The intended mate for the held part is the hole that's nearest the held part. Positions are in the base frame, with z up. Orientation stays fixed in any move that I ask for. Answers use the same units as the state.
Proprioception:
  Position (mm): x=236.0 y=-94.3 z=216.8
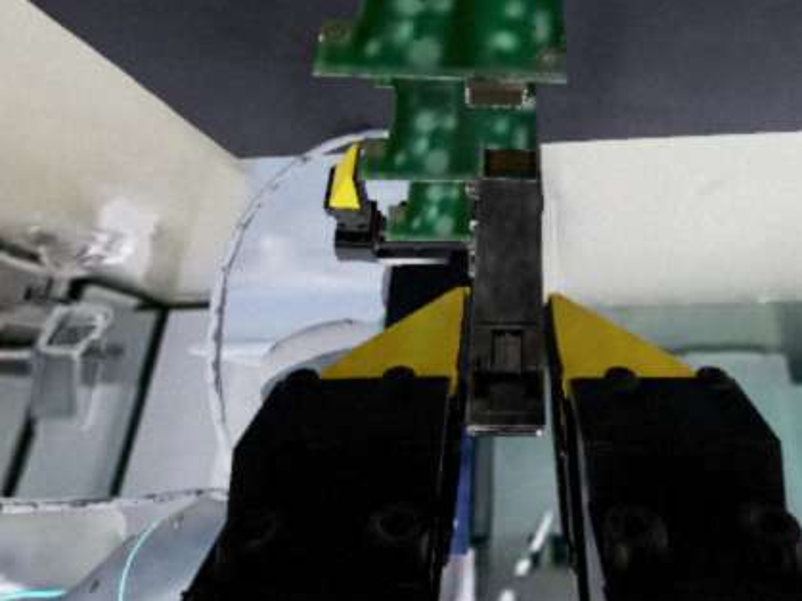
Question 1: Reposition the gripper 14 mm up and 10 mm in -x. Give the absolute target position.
x=226.0 y=-94.3 z=230.8
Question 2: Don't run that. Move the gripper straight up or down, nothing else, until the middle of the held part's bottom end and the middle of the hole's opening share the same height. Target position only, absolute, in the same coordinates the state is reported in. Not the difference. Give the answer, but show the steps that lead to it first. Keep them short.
Now at x=236.0 y=-94.3 z=216.8
Move by x=0.0 y=0.0 z=-17.7
x: 236.0 + 0.0 = 236.0
y: -94.3 + 0.0 = -94.3
z: 216.8 - 17.7 = 199.1
=> x=236.0 y=-94.3 z=199.1
